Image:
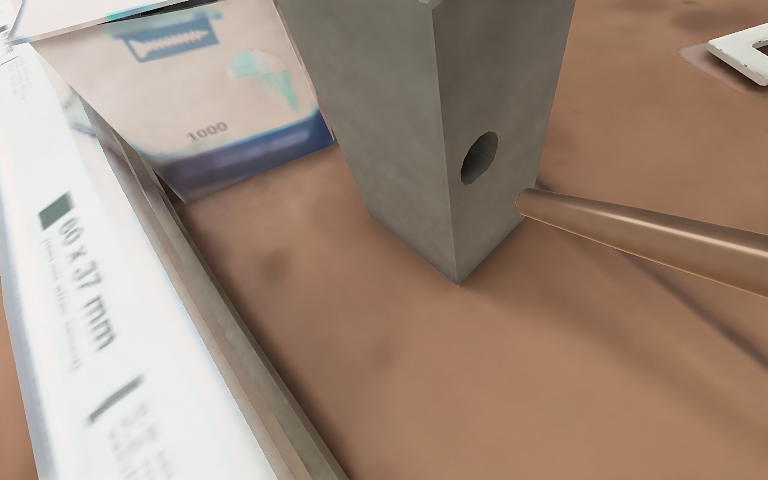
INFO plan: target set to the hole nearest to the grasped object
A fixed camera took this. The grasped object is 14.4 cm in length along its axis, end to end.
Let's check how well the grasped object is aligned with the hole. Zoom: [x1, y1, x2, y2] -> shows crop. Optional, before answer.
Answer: [380, 70, 740, 430]
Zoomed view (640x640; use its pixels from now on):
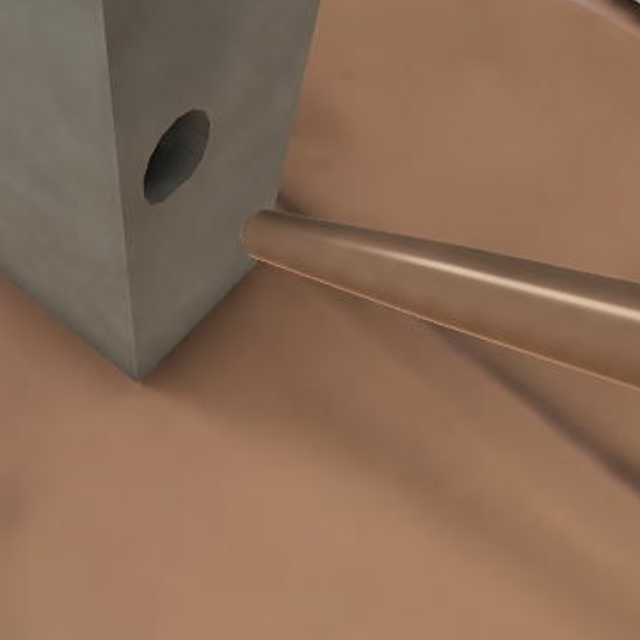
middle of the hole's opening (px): [177, 157]
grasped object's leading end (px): [247, 230]
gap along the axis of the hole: 12.4 mm
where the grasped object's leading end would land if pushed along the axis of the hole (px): [165, 183]
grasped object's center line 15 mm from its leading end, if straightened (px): [368, 298]
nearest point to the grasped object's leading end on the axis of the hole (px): [263, 203]
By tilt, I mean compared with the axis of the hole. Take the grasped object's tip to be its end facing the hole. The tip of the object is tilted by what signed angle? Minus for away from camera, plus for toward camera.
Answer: -13°
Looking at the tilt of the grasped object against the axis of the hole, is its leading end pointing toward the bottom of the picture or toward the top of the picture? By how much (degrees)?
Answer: 13° down
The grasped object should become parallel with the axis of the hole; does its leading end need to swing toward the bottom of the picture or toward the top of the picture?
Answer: up
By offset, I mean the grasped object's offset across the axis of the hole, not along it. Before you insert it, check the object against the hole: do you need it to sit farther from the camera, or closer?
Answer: Closer
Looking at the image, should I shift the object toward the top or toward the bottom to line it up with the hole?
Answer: Shift it toward the top of the image.
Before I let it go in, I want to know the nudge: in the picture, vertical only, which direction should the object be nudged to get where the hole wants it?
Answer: Up
